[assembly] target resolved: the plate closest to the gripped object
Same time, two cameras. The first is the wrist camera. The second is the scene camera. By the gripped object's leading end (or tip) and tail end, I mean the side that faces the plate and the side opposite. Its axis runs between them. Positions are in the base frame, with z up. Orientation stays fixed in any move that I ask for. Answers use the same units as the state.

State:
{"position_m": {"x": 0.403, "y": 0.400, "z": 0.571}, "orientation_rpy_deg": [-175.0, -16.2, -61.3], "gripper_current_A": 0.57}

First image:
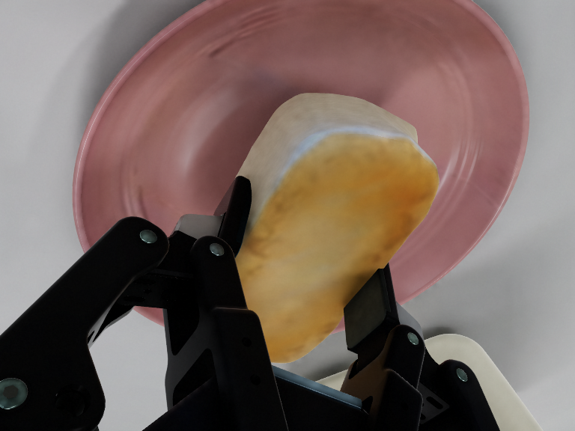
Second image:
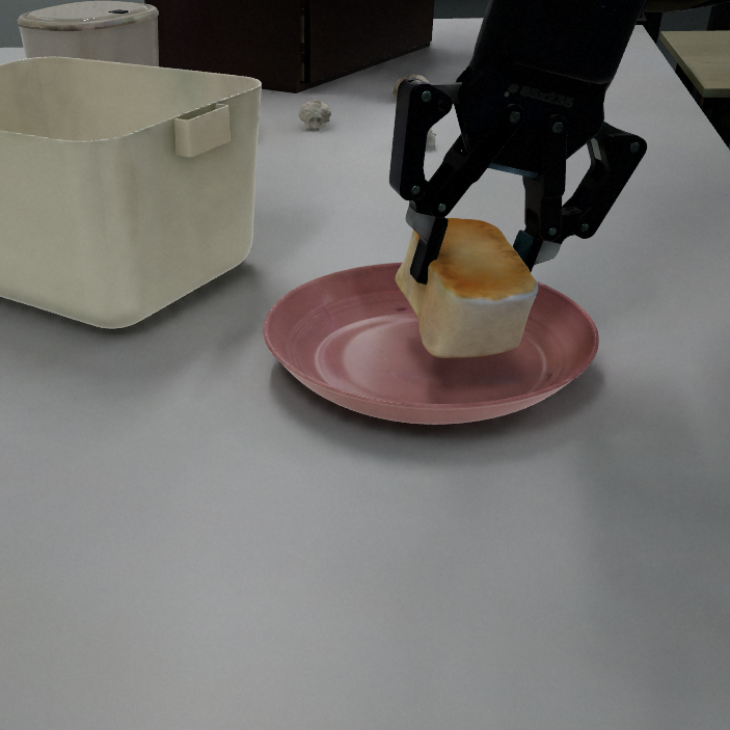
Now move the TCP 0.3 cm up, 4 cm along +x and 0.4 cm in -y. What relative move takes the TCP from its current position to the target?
{"x": 0.040, "y": -0.004, "z": 0.003}
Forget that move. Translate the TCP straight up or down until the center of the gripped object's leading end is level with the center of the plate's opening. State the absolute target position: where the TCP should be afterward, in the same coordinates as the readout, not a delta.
{"x": 0.403, "y": 0.400, "z": 0.564}
